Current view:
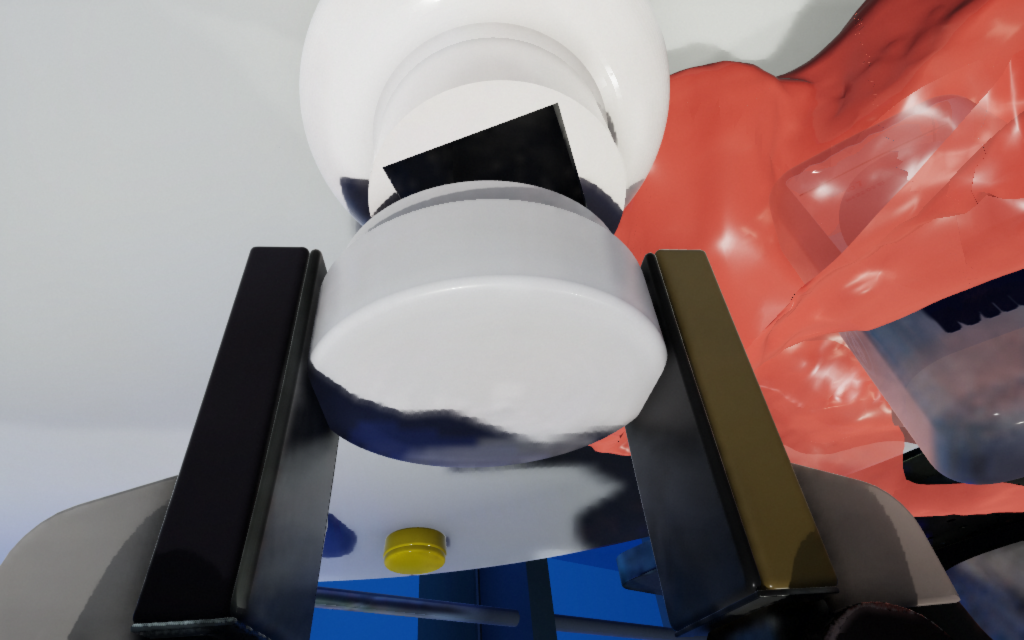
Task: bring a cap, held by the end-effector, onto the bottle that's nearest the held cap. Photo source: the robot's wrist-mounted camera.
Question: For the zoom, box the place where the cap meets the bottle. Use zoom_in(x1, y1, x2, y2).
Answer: zoom_in(300, 0, 830, 530)
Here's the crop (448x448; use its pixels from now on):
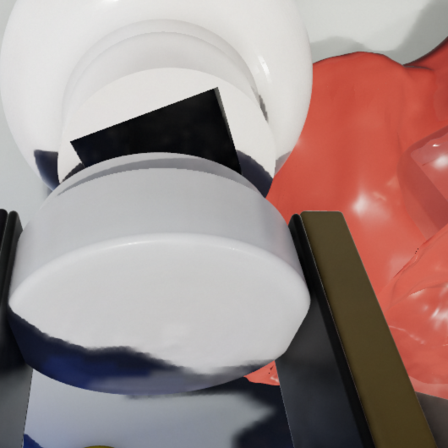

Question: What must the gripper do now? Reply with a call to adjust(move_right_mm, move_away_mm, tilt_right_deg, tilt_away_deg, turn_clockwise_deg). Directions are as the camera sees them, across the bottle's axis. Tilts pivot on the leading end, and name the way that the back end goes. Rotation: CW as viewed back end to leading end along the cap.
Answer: adjust(2.9, -9.0, 0, -7, 0)
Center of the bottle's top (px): x=168, y=177
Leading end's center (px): x=155, y=248
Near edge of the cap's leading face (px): x=144, y=153
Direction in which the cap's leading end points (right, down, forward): [-0.08, -0.79, 0.60]
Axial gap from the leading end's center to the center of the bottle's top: 5 mm
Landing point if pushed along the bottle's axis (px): x=153, y=226
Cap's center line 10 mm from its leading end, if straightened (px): x=158, y=297
